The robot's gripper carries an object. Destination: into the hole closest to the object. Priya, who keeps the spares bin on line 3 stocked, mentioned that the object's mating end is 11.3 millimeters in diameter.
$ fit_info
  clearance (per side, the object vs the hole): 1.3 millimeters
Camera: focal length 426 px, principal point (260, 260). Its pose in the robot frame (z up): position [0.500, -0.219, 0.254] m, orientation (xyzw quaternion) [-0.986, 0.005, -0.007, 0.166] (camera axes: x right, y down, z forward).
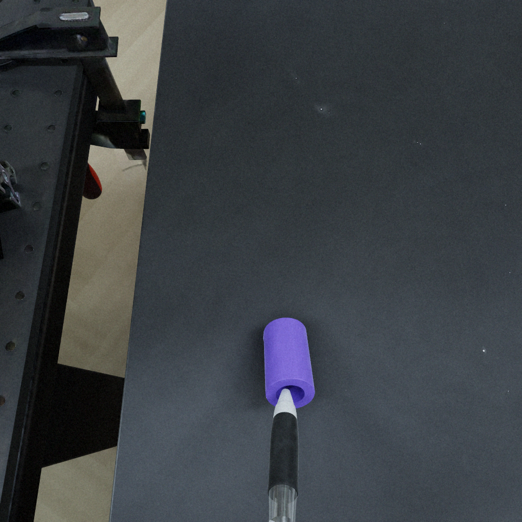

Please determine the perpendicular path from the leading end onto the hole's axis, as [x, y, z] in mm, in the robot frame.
[2.3, -2.4, -3.4]

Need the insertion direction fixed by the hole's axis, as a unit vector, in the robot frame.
[0.00, 0.82, -0.57]

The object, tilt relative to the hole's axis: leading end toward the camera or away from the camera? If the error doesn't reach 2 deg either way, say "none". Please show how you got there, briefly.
If it were straight, the object would be seen about 53° from end-on
It's seen about 41° from end-on
Its tail end leans 53 - 41 = 12° toward the camera, so its leading end points away from the camera
Answer: Away

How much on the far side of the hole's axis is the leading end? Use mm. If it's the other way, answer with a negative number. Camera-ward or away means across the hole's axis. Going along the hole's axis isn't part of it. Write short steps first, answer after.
Leading end at (285, 391), hole at (290, 394)
Gap along the axis ≈ 1.3 mm
Pushed straight in, it lands at (285, 389)
Its miss has a component of 5.7 px toward the camera
Scale that way ≈ 1.31 px/mm
Offset = 5.7 / 1.31 = 4.4 mm
Answer: -4.4

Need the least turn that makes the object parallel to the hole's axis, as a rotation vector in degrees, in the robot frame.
[12, 3, 4]

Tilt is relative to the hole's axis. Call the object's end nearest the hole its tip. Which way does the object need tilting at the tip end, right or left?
Left

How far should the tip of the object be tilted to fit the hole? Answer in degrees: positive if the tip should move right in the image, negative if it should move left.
-4°

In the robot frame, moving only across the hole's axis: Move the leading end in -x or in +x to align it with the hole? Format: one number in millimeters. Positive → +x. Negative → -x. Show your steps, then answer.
Move right ≈ 2.0 mm, along [1.00, 0.05, 0.08]
Move away from the camera ≈ 4.4 mm, along [0.09, -0.56, -0.82]
x: 2.0 × 1.0 + 4.4 × 0.09 = 2.4 mm
Answer: +2.4
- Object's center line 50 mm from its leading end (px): (283, 486)
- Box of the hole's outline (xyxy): [275, 385, 304, 403]
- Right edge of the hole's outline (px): (304, 393)
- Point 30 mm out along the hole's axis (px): (295, 454)
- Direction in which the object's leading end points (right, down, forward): [0.07, -0.41, 0.91]
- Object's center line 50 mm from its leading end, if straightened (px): (294, 503)
